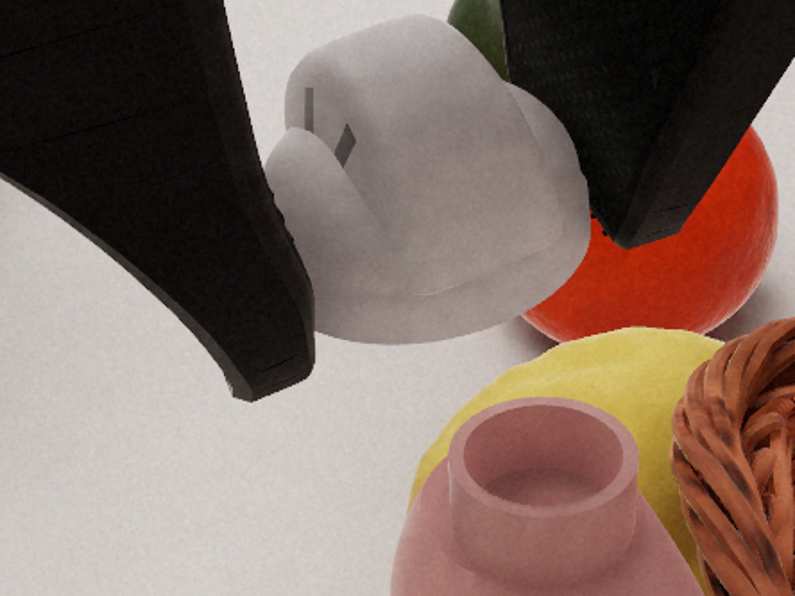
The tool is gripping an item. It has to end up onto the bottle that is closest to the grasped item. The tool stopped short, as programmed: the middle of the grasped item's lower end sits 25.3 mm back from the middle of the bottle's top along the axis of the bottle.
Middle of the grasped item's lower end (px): (427, 249)
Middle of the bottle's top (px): (542, 453)
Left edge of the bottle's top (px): (446, 455)
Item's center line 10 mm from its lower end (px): (409, 148)
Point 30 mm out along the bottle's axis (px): (542, 181)
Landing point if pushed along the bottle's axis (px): (441, 472)
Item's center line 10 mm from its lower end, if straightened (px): (420, 142)
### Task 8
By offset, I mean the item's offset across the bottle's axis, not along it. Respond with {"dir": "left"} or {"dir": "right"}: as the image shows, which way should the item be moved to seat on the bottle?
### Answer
{"dir": "right"}
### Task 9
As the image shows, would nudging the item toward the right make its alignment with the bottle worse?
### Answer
No
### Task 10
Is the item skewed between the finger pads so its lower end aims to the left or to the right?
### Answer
Left
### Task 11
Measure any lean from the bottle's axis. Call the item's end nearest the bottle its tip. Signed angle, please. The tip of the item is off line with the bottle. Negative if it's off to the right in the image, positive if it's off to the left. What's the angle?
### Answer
-5°
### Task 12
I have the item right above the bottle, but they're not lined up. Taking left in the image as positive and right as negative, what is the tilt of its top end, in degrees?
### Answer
5°
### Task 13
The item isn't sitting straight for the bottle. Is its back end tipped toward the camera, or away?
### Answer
Toward
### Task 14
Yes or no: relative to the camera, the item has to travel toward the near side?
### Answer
No
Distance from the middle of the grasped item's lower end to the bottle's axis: 10.4 mm
